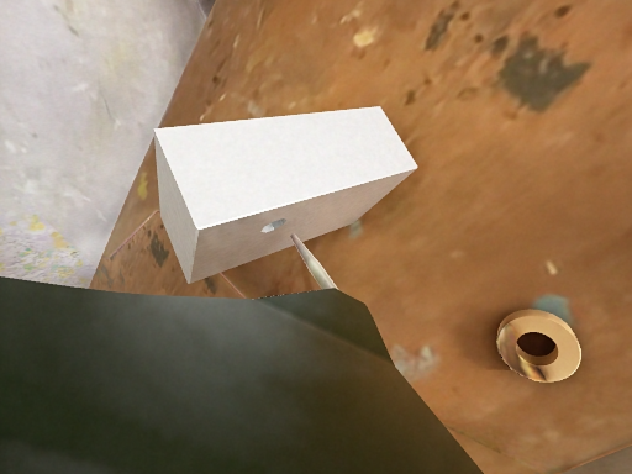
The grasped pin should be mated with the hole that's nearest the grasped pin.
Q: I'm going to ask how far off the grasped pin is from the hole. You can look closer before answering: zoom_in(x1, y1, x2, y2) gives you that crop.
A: zoom_in(220, 170, 370, 320)
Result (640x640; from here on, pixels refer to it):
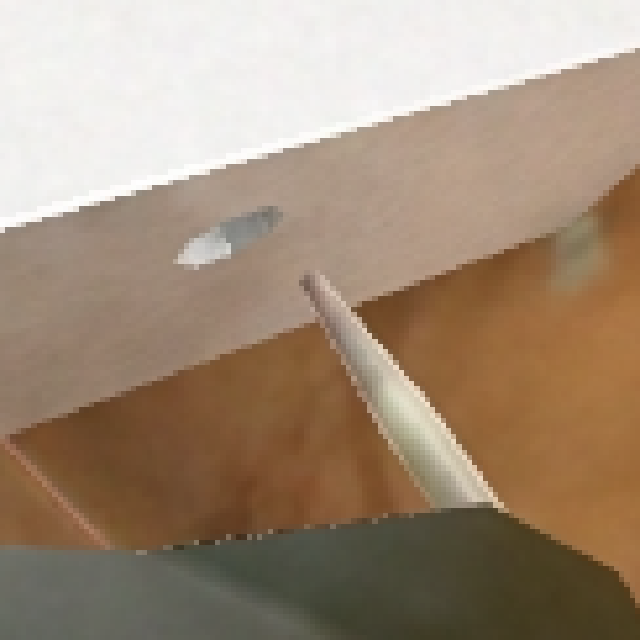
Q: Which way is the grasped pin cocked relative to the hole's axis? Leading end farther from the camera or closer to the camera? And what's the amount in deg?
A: 8° farther
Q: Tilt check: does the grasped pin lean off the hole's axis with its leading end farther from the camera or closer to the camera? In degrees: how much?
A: 8° farther
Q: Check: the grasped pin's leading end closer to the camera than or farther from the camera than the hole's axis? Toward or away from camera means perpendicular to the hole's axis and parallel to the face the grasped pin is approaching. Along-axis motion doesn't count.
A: farther
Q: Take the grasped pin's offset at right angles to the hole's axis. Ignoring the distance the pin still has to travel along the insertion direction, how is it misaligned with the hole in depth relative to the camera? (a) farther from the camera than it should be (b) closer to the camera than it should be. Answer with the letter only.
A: a
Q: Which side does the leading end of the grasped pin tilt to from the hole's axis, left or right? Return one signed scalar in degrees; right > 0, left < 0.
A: -8
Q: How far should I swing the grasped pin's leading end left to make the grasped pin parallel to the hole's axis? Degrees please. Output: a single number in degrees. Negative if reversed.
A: -8
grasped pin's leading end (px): (305, 273)
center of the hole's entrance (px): (231, 237)
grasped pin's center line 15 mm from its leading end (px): (403, 414)
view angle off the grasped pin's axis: 69°
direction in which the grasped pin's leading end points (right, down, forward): [-0.56, -0.77, 0.31]
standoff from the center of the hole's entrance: 4.3 mm
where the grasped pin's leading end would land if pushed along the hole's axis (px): (283, 228)
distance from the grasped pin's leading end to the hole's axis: 6.1 mm
